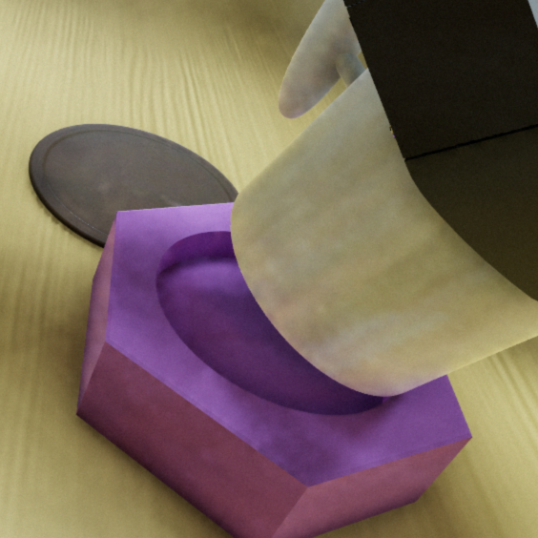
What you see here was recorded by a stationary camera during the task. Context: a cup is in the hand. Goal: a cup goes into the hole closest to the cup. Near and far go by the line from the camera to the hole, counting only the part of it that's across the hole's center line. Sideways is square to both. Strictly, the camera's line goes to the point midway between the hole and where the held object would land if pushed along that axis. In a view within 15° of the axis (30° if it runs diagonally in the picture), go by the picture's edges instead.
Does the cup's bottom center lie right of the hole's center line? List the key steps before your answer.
Bottom at (326, 282), hole at (277, 311)
Gap along the axis ≈ 13.3 mm
Pushed straight in, it lands at (308, 312)
Its miss has a component of 26.8 px right
Scale that way ≈ 3.31 px/mm
Offset = 26.8 / 3.31 = 8.1 mm
Answer: Yes
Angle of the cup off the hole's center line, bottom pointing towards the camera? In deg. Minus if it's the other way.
0
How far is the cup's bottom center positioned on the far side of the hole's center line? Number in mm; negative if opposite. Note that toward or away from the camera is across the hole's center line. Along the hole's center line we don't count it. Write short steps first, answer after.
Bottom at (326, 282), hole at (277, 311)
Gap along the axis ≈ 13.3 mm
Pushed straight in, it lands at (308, 312)
Its miss has a component of 15.0 px away from the camera
Scale that way ≈ 1.83 px/mm
Offset = 15.0 / 1.83 = 8.2 mm
Answer: 8.2
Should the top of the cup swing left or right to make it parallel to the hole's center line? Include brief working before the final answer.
Bottom at (326, 282)
30 mm back along its center line: (402, 230)
If it were straight, that would be at (370, 207)
The difference has a component of 38.9 px right
At about 3.72 px/mm, that's 38.9 / 3.72 = 10.5 mm
Its top leans asin(10.5 / 30) = 20° that way, so its bottom points left
Answer: Left
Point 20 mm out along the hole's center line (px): (303, 265)
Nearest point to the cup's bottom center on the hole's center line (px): (294, 281)
